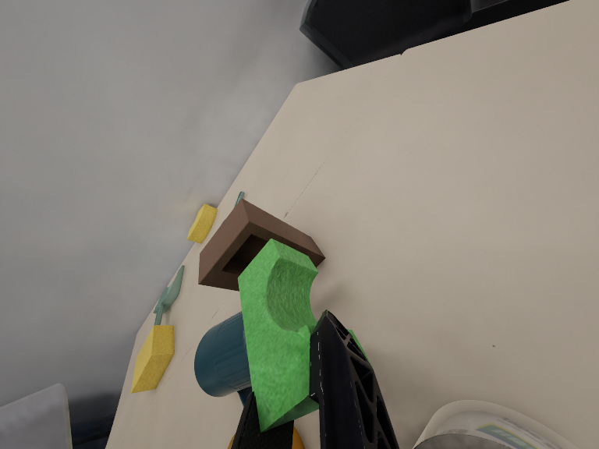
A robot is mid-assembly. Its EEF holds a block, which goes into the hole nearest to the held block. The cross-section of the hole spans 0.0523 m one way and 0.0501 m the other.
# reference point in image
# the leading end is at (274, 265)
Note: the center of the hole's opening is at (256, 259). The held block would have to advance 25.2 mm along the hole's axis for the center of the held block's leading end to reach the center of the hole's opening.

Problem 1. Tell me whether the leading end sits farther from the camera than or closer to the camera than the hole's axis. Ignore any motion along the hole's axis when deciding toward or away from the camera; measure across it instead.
closer

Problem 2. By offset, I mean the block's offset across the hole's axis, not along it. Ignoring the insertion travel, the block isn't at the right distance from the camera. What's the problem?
It's too close to the camera.

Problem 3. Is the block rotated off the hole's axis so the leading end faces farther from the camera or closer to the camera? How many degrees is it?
1.7° farther

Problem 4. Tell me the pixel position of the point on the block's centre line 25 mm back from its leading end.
(282, 286)

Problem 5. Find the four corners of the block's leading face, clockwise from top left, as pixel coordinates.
(271, 237), (308, 254), (277, 287), (237, 277)

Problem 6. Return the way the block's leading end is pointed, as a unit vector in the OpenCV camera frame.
[-0.36, -0.54, 0.76]

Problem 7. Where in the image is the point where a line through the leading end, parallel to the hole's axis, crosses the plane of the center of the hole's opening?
(268, 248)
